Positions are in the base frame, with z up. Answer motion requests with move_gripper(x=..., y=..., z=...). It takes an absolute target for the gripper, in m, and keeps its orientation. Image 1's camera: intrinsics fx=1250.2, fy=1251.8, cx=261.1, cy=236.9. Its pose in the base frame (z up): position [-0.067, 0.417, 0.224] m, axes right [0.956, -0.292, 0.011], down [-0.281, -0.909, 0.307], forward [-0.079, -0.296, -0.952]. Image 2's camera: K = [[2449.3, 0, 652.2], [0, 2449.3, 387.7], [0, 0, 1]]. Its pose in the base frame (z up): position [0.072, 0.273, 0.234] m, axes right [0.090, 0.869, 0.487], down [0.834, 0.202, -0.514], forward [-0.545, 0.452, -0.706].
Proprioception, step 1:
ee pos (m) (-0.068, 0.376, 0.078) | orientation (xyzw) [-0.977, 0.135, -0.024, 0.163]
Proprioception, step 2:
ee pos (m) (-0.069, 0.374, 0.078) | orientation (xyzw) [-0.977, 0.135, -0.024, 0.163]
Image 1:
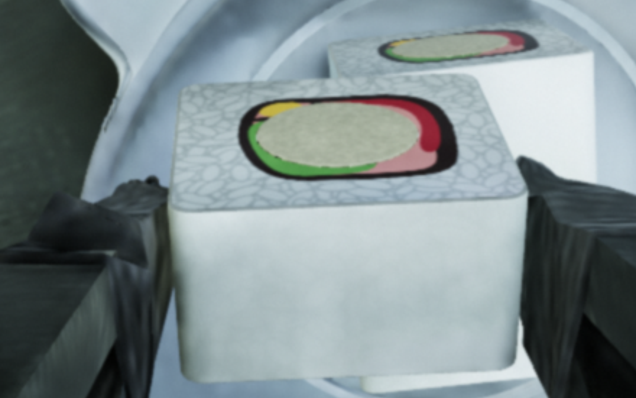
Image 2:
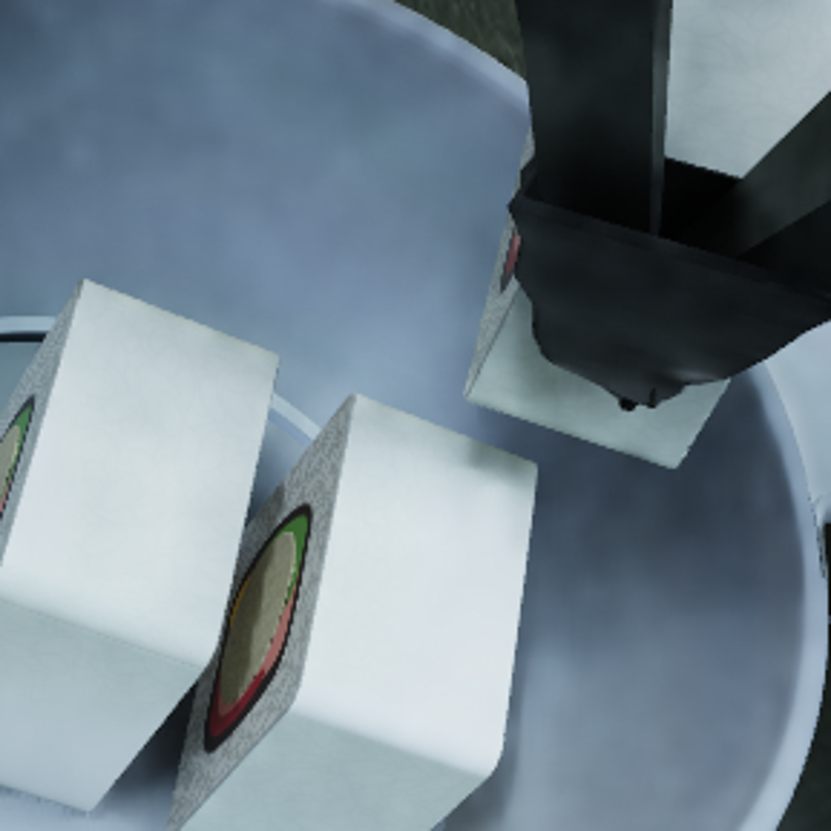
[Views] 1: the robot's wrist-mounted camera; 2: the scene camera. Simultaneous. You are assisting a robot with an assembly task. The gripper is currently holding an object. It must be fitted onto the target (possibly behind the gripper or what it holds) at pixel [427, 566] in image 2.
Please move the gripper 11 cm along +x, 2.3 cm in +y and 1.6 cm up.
move_gripper(x=0.041, y=0.397, z=0.094)
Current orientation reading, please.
[-0.977, 0.135, -0.024, 0.163]
